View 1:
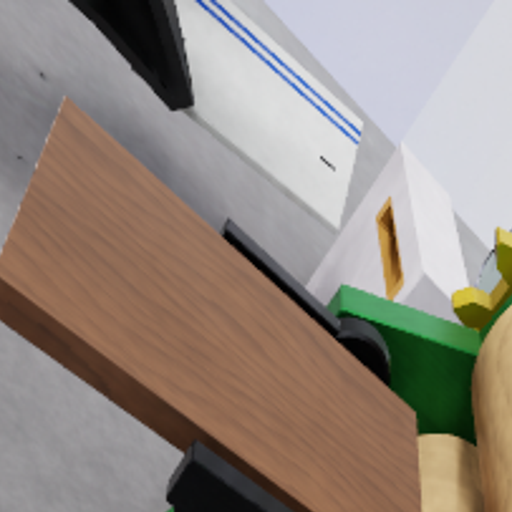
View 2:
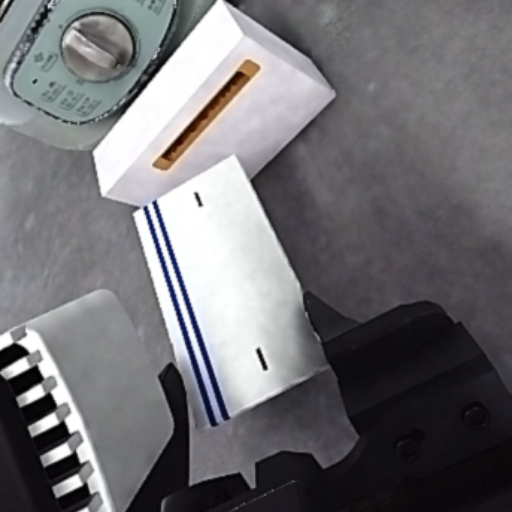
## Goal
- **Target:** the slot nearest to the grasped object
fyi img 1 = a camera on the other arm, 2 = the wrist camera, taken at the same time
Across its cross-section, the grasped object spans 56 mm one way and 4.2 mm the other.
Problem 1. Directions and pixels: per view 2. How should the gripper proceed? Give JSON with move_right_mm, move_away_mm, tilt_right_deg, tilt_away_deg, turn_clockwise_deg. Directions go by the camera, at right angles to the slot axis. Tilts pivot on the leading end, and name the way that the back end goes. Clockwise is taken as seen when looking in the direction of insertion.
{"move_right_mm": 20.0, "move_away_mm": -12.8, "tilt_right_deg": -1, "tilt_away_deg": -6, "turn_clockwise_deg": -21}
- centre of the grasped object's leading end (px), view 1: [349, 179]
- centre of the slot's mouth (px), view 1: [389, 248]
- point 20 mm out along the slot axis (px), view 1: [356, 214]
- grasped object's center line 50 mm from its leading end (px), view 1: [251, 94]
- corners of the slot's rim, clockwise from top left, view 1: [390, 203], [401, 277], [388, 295], [377, 222]
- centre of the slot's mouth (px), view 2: [204, 118]
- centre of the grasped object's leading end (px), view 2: [184, 184]
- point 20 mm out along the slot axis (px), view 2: [216, 147]
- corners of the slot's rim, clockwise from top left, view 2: [238, 70], [251, 77], [173, 162], [160, 157]
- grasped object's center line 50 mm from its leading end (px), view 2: [222, 281]
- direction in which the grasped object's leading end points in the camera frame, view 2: [-0.35, -0.72, 0.61]
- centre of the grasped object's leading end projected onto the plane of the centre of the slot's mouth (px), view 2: [172, 150]
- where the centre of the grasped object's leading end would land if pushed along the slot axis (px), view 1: [386, 218]
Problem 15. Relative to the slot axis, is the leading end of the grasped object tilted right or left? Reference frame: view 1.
right
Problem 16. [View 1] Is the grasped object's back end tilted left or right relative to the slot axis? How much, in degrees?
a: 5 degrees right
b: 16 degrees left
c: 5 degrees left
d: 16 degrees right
c
